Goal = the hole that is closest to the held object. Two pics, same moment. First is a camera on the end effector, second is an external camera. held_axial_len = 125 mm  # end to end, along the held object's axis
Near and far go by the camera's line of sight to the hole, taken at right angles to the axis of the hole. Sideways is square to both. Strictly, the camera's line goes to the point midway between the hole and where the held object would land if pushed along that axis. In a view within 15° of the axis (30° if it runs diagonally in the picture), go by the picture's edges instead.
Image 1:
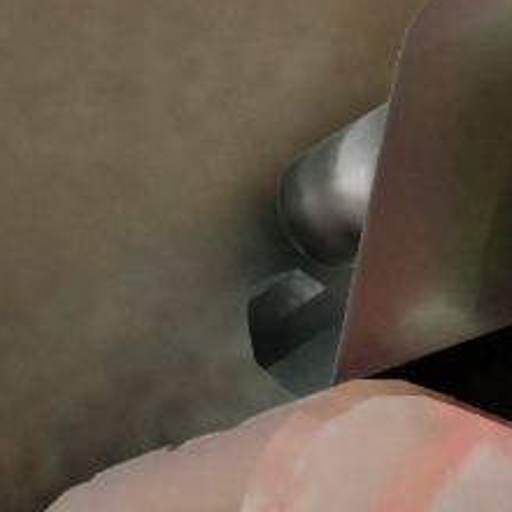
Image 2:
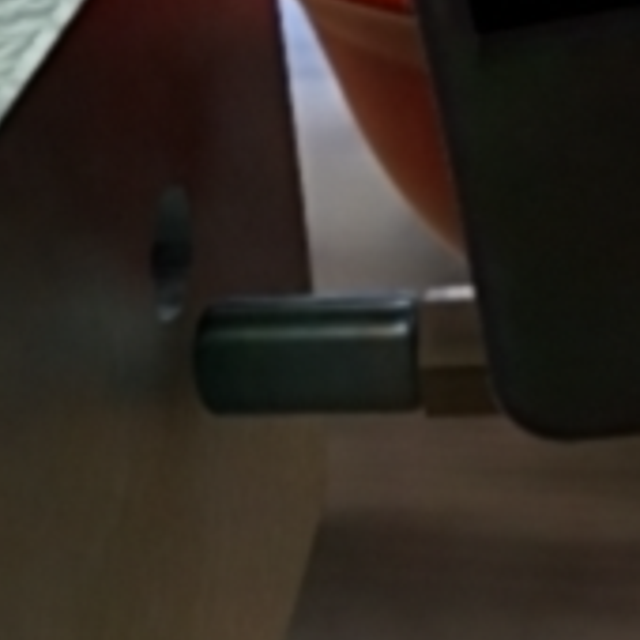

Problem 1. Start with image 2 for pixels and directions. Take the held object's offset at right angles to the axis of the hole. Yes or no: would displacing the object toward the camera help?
Yes
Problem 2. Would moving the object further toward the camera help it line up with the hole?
Yes
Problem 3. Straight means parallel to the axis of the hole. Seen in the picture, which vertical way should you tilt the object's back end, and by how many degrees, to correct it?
Down, 5°
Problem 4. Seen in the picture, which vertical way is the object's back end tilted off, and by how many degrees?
Up, 5°
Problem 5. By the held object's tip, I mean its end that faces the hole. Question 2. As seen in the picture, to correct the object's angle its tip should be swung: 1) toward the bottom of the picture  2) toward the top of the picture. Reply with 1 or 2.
2
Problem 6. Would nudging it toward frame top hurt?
No
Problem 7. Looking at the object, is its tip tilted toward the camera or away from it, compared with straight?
away
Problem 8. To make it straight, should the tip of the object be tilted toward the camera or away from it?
The tip should be tilted 3° toward the camera.
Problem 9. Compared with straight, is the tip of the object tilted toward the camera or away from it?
The tip is tilted 3° away from the camera.
